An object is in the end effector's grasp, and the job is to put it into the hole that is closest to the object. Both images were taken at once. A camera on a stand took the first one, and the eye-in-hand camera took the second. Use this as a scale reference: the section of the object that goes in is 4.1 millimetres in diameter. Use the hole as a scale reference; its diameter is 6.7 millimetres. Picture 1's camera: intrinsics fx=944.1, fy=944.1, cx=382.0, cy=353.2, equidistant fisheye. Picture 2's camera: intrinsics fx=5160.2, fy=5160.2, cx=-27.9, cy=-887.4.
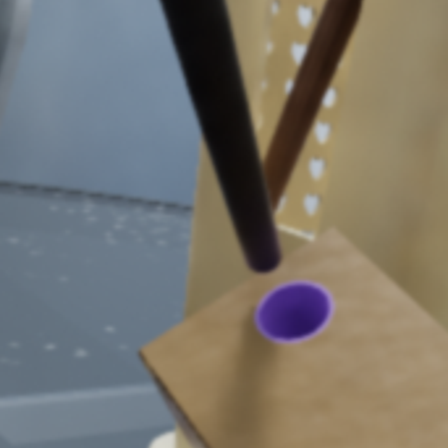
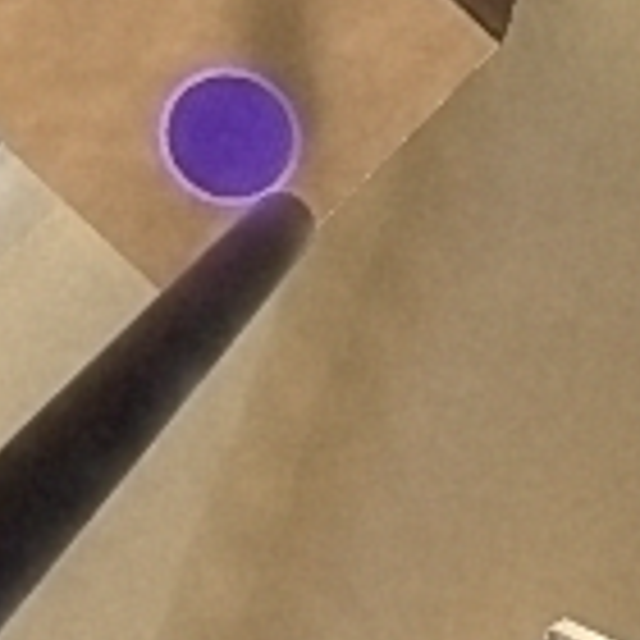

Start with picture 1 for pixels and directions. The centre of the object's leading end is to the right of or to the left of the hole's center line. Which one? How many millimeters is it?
1.1 mm left
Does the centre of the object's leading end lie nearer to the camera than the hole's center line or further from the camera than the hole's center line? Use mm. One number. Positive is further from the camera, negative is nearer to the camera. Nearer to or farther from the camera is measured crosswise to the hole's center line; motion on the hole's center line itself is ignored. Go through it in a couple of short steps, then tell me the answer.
Picture 1: leading end at (265, 262), hole at (294, 311)
Picture 2: leading end at (285, 222), hole at (229, 136)
Let g be the gap along the axis, d the offset away from picture 1's camera, and s the offset to the right in picture 1
s ≈ -1.1 mm
In picture 1 it looks 5.3 mm out along the axis: 0.67 g + 0.74 d + 0.01 s = 5.3
In picture 2 it looks 4.3 mm across the axis (right is positive): 0.77 d - 0.64 s = 4.3
Solving: g = 2.8 mm, d = 4.7 mm
Final answer: +4.7
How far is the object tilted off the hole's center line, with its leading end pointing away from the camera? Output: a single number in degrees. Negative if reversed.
+8
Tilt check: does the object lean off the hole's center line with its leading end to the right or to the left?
Left
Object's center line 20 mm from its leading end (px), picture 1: (223, 112)
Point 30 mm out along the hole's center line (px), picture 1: (208, 44)
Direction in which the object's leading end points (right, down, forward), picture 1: [0.06, 0.51, 0.86]
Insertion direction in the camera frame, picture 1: [0.14, 0.60, 0.79]
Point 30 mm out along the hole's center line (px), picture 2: (145, 348)
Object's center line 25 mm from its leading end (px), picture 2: (170, 347)
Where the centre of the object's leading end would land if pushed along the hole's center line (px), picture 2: (291, 204)
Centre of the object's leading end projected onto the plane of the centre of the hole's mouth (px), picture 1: (271, 281)
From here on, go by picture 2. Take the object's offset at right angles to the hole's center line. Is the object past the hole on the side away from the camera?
Yes
